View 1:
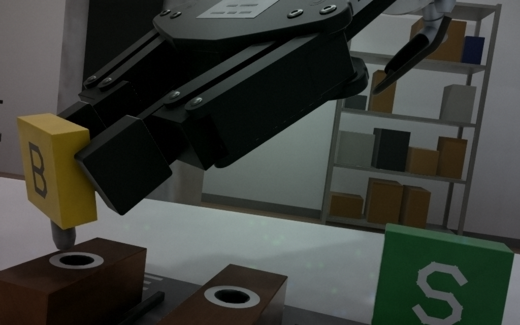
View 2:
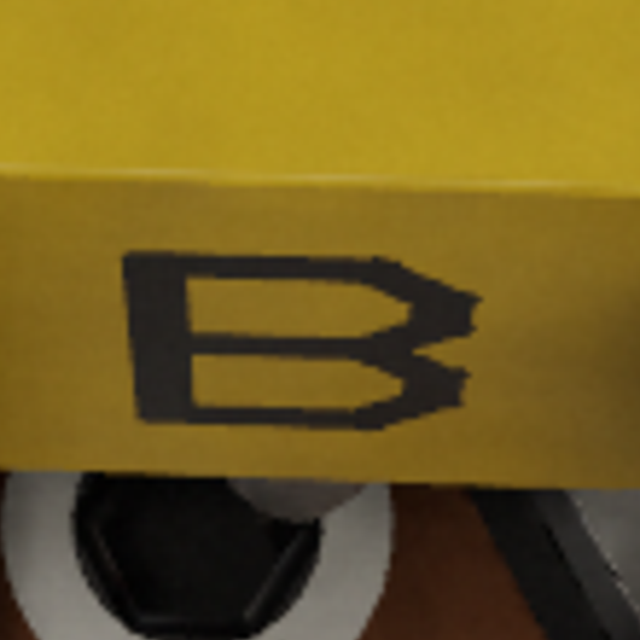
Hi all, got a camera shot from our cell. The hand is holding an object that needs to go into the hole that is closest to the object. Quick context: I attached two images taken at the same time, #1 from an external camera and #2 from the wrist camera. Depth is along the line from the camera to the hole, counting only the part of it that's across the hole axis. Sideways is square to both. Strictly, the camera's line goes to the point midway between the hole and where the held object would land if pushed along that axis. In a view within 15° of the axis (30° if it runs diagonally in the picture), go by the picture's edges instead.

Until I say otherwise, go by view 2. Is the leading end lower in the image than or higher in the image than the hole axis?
Higher

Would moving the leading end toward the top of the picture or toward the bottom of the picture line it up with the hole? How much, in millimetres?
Down, 2.0 mm

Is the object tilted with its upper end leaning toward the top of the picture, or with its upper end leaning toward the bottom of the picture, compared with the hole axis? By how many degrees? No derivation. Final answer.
Up, 13°

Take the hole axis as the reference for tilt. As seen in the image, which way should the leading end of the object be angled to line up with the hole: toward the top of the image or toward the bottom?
top

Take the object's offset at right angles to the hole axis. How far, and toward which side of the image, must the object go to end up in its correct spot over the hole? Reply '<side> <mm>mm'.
left 3.4mm

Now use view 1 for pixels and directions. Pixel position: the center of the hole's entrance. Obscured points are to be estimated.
[77, 260]

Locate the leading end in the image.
[65, 247]

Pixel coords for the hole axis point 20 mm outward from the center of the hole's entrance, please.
[83, 188]

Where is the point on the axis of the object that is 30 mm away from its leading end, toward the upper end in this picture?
[53, 141]

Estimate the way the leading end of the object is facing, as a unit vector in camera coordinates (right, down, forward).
[-0.01, 0.96, 0.29]

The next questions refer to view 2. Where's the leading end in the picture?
[297, 462]

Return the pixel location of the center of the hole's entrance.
[198, 525]

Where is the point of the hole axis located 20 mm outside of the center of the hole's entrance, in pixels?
[225, 460]

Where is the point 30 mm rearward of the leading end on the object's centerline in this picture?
[305, 104]

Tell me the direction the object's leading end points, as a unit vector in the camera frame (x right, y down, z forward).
[0.02, 0.37, 0.93]

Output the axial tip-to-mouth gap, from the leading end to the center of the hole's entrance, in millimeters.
3.0 mm

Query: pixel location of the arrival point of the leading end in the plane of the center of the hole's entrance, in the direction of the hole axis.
[292, 471]

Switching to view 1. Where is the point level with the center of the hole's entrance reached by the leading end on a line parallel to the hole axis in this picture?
[64, 257]
